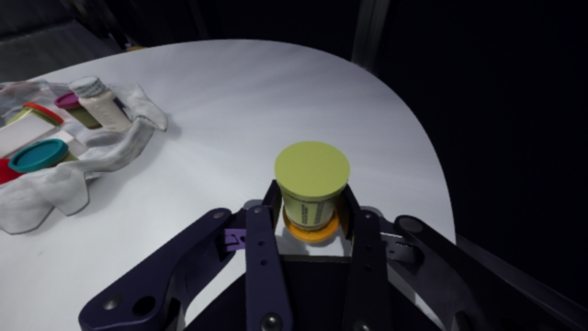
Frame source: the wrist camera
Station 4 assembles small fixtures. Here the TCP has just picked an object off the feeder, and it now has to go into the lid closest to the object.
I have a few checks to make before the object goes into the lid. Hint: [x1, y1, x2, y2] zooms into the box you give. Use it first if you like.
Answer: [250, 170, 370, 290]
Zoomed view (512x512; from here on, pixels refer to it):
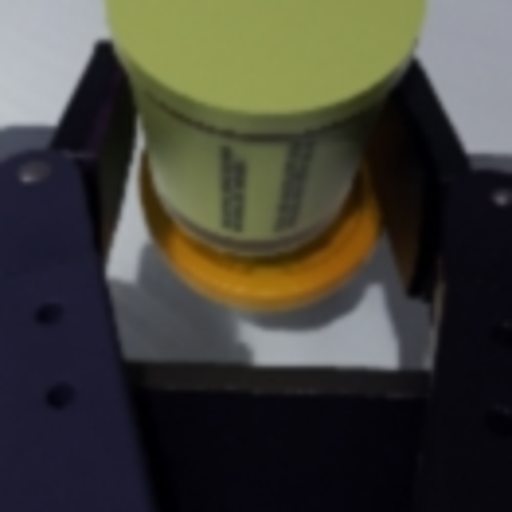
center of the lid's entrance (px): [263, 169]
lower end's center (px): [250, 163]
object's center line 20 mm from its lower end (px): [253, 103]
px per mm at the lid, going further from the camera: 4.6
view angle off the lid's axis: 28 degrees
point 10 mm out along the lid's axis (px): [264, 144]
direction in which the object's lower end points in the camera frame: [0.03, 0.68, 0.73]
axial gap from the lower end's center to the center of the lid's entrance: 8.2 mm
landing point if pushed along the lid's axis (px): [249, 183]
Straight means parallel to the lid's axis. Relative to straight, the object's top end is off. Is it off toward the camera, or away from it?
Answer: away
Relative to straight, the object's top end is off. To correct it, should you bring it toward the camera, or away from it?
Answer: toward
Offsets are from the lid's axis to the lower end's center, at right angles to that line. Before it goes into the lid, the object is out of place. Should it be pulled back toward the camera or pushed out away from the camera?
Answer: Pushed out
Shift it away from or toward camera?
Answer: Away
